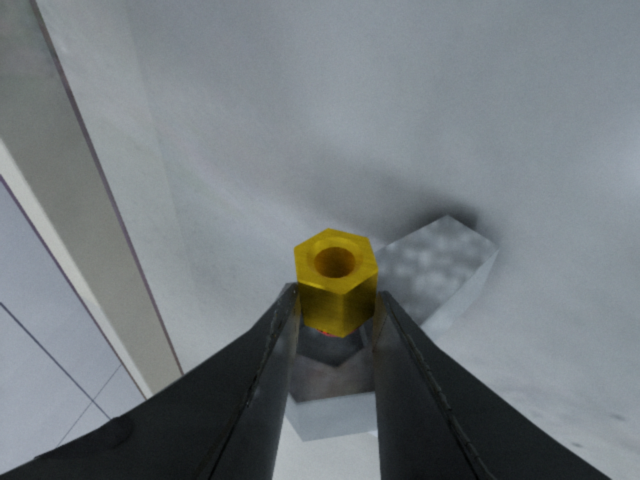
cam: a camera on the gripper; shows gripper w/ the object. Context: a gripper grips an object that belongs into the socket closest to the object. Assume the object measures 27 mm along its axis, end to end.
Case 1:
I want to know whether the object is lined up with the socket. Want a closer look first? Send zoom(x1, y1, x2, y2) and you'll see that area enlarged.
zoom(240, 240, 430, 430)
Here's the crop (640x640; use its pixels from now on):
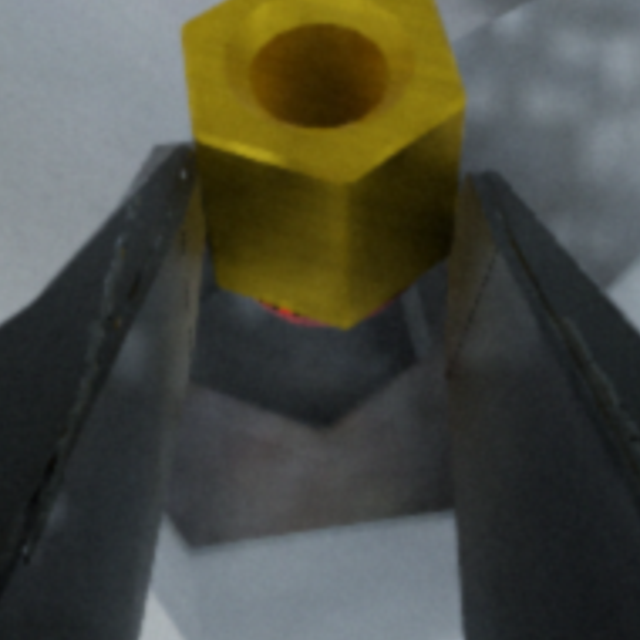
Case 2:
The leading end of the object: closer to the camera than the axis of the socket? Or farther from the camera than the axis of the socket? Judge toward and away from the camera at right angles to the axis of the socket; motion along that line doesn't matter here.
farther
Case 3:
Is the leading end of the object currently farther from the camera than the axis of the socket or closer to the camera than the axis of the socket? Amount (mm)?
1.9 mm farther
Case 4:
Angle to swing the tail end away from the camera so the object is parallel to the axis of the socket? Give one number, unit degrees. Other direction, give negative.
+0.7
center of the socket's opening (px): (300, 303)
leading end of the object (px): (324, 244)
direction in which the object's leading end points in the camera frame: [0.05, 0.71, 0.71]
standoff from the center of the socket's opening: 7.3 mm
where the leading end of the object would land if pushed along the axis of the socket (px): (324, 286)
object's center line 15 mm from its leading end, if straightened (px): (324, 147)
